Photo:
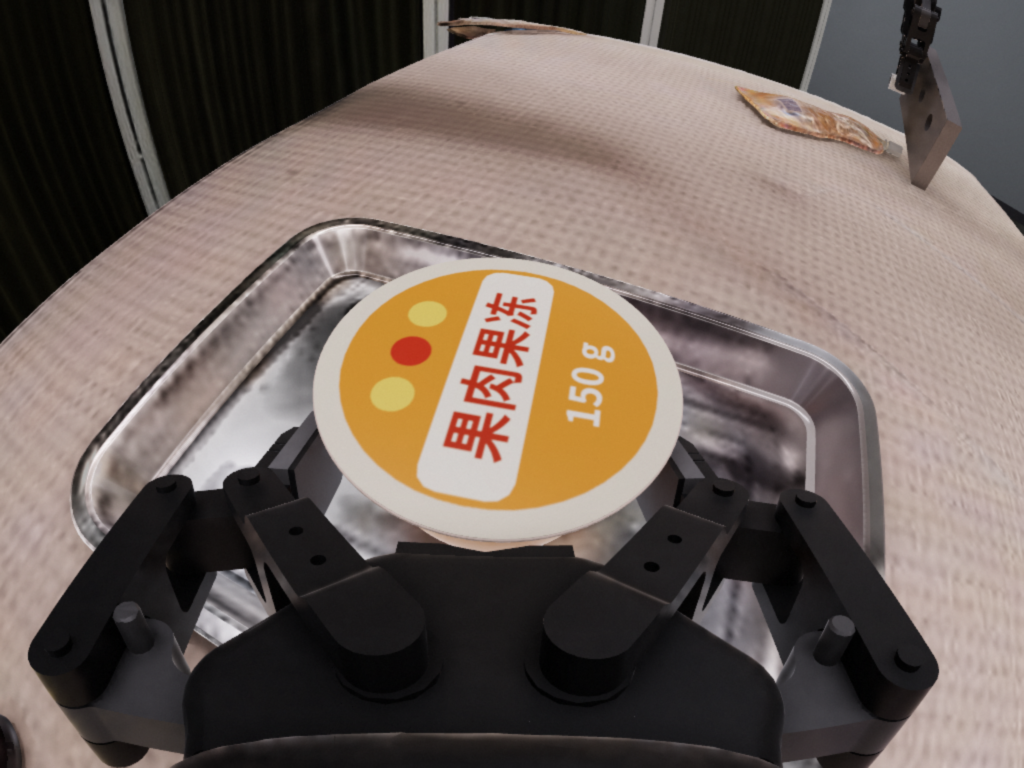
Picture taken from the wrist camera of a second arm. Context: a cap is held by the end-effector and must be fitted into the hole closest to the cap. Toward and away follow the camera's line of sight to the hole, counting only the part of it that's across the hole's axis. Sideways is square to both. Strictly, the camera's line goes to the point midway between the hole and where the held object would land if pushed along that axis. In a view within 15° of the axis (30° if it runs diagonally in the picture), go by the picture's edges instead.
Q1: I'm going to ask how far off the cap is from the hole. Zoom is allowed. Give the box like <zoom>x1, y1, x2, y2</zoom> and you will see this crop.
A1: <zoom>850, 40, 950, 140</zoom>
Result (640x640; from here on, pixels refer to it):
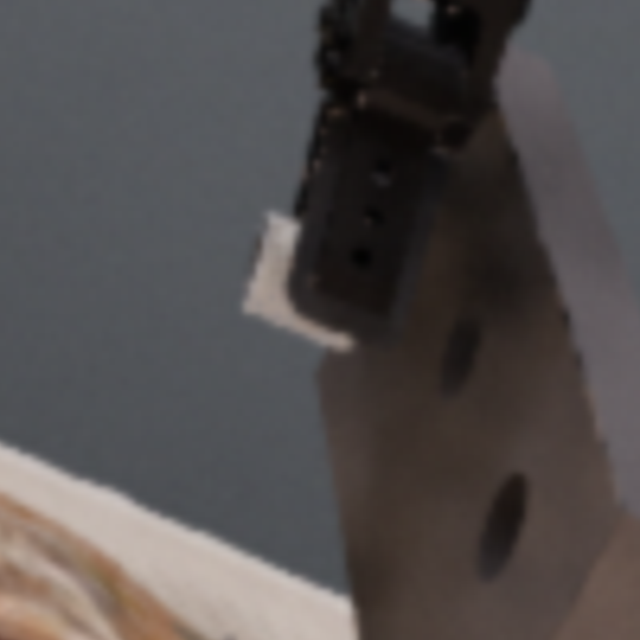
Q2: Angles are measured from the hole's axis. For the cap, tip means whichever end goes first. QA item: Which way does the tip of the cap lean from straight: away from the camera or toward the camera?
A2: The tip leans 8° toward the camera.
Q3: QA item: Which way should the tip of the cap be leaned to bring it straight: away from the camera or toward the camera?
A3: The tip should be leaned 8° away from the camera.
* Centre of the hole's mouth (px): (460, 351)
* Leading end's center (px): (362, 305)
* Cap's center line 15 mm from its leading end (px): (284, 272)
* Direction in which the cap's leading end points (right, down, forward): [0.83, 0.41, -0.38]
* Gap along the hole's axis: 19.8 mm
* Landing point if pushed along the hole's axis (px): (460, 353)
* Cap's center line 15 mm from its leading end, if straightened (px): (287, 269)
